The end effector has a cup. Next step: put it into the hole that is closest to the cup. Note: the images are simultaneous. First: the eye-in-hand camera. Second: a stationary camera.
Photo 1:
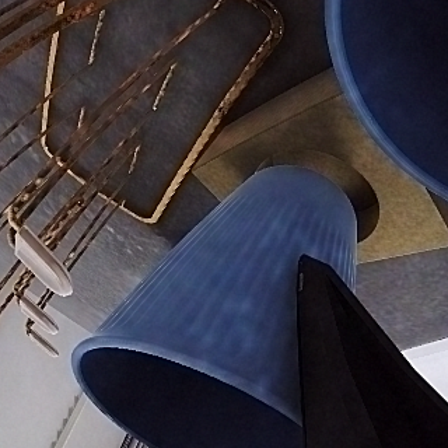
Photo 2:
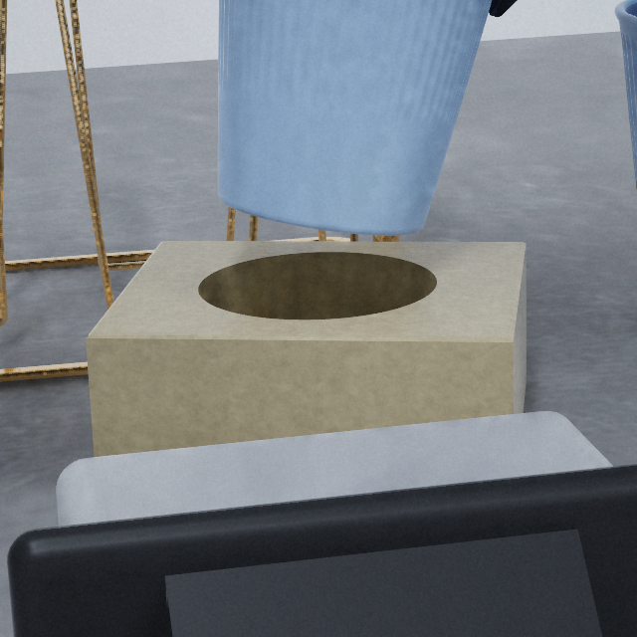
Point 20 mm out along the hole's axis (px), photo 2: [315, 212]
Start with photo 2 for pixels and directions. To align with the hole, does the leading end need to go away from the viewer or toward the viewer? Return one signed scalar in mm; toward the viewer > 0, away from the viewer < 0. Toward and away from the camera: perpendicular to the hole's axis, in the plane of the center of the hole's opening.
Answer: +6
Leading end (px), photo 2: [320, 213]
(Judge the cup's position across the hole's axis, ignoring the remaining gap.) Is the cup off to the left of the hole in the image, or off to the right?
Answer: It's off to the right.
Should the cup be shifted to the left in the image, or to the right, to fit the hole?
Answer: It should be shifted to the left.
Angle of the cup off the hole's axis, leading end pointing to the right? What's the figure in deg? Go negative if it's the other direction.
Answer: -10
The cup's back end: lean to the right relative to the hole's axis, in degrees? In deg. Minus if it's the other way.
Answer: +10
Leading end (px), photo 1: [295, 219]
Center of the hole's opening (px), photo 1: [314, 203]
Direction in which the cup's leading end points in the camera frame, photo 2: [-0.15, 0.97, 0.20]
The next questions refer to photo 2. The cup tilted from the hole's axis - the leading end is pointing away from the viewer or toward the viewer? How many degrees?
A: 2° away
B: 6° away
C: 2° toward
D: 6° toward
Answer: D
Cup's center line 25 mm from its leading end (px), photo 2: [334, 122]
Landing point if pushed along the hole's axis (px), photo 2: [322, 277]
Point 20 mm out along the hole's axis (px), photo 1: [301, 232]
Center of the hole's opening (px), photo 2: [317, 284]
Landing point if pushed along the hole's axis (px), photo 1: [307, 193]
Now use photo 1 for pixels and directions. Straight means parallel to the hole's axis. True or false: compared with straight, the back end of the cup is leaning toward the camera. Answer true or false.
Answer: true
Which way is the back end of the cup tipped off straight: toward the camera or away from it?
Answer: The back end is tipped toward the camera.
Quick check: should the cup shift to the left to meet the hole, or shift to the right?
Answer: It should shift to the right.
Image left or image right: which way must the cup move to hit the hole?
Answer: Image right
